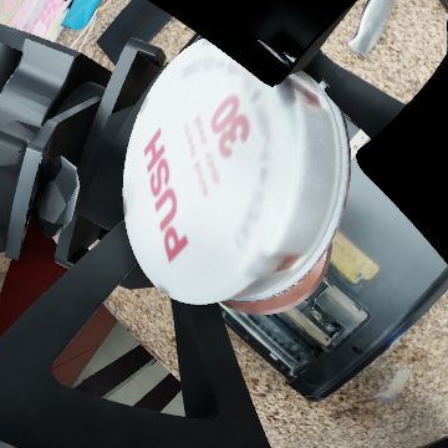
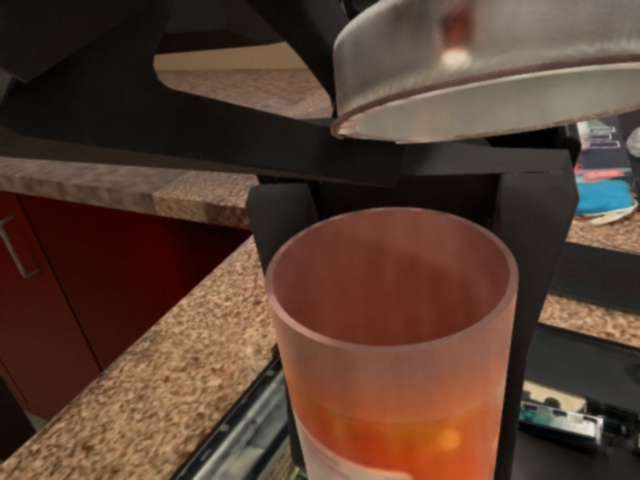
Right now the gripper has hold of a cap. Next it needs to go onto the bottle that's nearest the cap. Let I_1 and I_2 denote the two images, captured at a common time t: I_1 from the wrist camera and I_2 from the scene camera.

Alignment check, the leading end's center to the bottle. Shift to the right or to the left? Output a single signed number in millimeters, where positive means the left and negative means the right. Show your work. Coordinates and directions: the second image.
Leading end at (501, 115), bottle at (386, 264)
Gap along the axis ≈ 27.7 mm
Pushed straight on, it lands at (490, 250)
Its miss has a component of 104.3 px to the right
Scale that way ≈ 5.1 px/mm
Offset = 104.3 / 5.1 = 20.5 mm
Answer: 20.5

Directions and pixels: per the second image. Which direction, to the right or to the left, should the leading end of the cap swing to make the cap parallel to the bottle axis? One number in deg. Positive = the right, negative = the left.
-5

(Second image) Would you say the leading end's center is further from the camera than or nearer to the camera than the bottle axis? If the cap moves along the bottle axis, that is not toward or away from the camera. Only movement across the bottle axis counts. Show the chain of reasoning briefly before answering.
The second image: leading end at (501, 115), bottle at (386, 264)
The first image: leading end at (232, 172), bottle at (253, 242)
Let g be the gap along the axis, d the offset away from the second image's camera, and s the offset to the right in the second image
s ≈ 20.5 mm
In the second image it looks 24.7 mm out along the axis: 0.83 g + 0.56 d - 0.07 s = 24.7
In the first image it looks -16.3 mm across the axis (down is positive): -0.83 d - 0.56 s = -16.3
Solving: g = 27.6 mm, d = 5.8 mm
Answer: further

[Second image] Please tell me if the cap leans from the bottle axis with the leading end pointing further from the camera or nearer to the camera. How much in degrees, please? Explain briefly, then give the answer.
If it were straight, the cap would be seen about 72° from end-on
It's seen about 98° from end-on
Its back end leans 98 - 72 = 26° further from the camera, so its leading end points nearer to the camera
Answer: nearer, 26°
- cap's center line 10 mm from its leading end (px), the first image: (198, 165)
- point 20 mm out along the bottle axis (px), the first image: (231, 255)
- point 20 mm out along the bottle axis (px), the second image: (381, 173)
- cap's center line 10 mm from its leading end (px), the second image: (497, 57)
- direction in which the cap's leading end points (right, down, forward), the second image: [0.09, 0.99, 0.06]
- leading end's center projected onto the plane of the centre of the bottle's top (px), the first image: (262, 176)

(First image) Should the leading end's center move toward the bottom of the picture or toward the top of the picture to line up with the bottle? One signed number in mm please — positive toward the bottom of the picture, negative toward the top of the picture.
19.6
